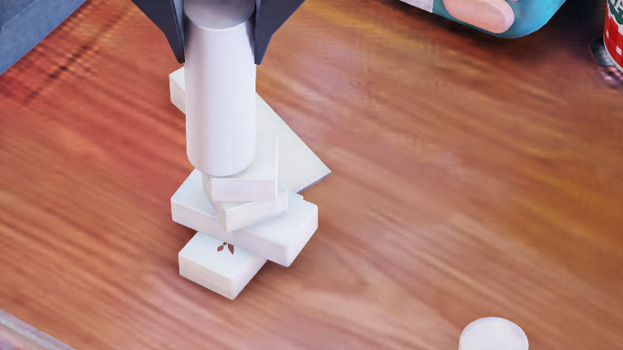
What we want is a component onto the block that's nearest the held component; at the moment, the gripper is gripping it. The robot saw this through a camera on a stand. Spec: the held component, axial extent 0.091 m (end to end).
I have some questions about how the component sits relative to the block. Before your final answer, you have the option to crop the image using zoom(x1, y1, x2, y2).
zoom(100, 0, 410, 310)
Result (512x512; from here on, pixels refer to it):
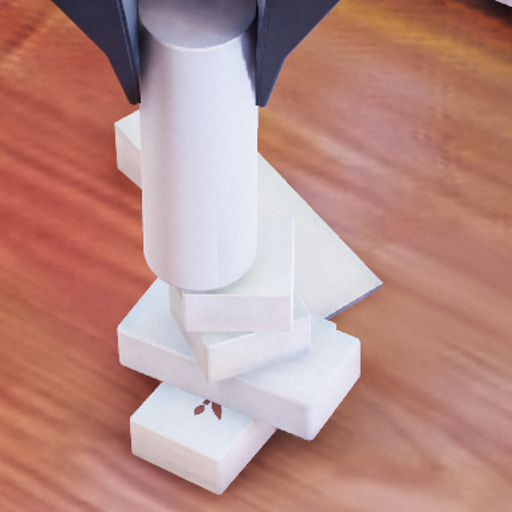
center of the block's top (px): (238, 255)
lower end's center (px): (200, 250)
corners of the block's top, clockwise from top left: (186, 216), (294, 216), (292, 295), (182, 295)
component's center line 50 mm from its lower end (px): (195, 120)
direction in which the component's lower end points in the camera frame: [-0.01, 0.66, 0.75]
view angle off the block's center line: 45°
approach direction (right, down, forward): [0.00, 0.70, 0.72]
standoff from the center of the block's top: 2.9 mm
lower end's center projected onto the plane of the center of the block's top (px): (200, 257)
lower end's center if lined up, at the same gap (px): (238, 248)
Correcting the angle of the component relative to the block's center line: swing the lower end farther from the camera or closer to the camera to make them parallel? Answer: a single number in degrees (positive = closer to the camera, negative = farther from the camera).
3
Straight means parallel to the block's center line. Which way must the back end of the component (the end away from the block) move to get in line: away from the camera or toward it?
Away from the camera
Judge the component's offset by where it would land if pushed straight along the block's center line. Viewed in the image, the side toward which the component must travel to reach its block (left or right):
Right
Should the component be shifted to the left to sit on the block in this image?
No
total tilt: 3°
